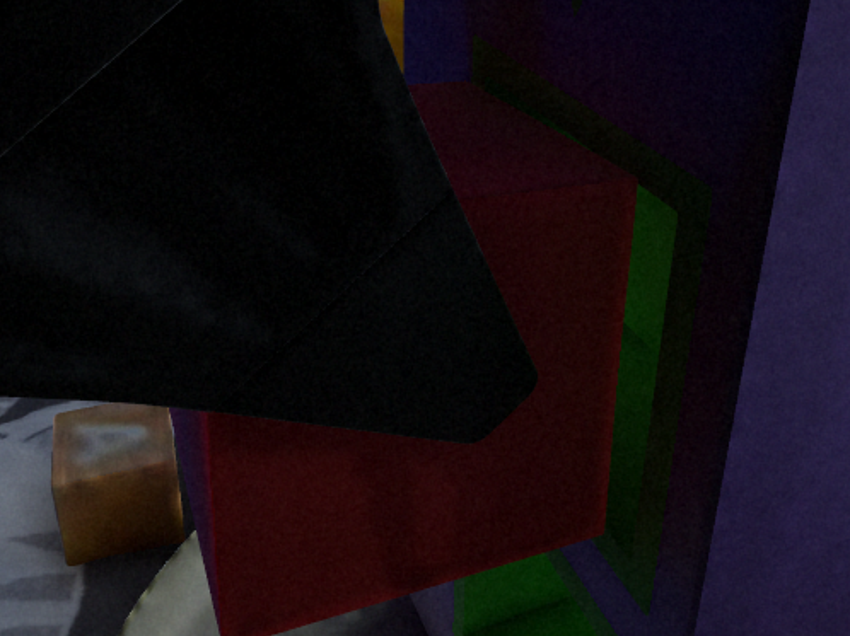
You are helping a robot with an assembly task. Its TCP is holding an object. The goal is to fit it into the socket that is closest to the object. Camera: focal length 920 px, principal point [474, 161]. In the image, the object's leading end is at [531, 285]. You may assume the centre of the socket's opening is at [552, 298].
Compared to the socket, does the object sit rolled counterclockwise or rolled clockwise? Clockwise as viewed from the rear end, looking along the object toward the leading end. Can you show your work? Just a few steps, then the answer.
Across its leading end, its midline runs from [522, 432] to [540, 120]
Matched to the socket, that would run from [516, 424] to [547, 124]
So it's rolled about 5° counterclockwise
=> Counterclockwise

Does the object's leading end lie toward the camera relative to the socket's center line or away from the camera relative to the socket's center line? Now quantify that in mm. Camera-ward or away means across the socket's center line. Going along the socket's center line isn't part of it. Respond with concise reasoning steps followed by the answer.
Leading end at [531, 285], socket at [552, 298]
Gap along the axis ≈ 1.2 mm
Pushed straight in, it lands at [538, 283]
Its miss has a component of 10.8 px away from the camera
Scale that way ≈ 2.99 px/mm
Offset = 10.8 / 2.99 = 3.6 mm
=> Away, 3.6 mm

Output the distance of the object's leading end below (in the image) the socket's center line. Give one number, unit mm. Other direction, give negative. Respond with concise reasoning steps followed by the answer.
Leading end at [531, 285], socket at [552, 298]
Gap along the axis ≈ 1.2 mm
Pushed straight in, it lands at [538, 283]
Its miss has a component of 17.3 px up in the image
Scale that way ≈ 6.94 px/mm
Offset = 17.3 / 6.94 = 2.5 mm
=> -2.5

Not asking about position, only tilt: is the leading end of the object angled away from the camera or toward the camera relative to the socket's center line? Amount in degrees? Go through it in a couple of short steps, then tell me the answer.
If it were straight, the object would be seen about 65° from end-on
It's seen about 64° from end-on
Its rear end leans 65 - 64 = 1° toward the camera, so its leading end points away from the camera
=> Away, 1 degree

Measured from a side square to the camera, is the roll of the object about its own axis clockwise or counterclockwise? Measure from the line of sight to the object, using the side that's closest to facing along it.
Clockwise

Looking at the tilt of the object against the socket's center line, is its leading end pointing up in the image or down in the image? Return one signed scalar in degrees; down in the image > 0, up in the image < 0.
2

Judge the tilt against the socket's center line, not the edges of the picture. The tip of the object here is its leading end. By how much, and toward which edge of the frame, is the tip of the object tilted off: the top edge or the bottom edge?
2° toward the bottom edge

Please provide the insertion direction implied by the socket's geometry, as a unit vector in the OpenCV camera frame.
[0.91, -0.14, 0.39]

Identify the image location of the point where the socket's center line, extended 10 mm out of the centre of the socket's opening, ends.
[489, 312]

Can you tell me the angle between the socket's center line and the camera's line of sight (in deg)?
64 degrees
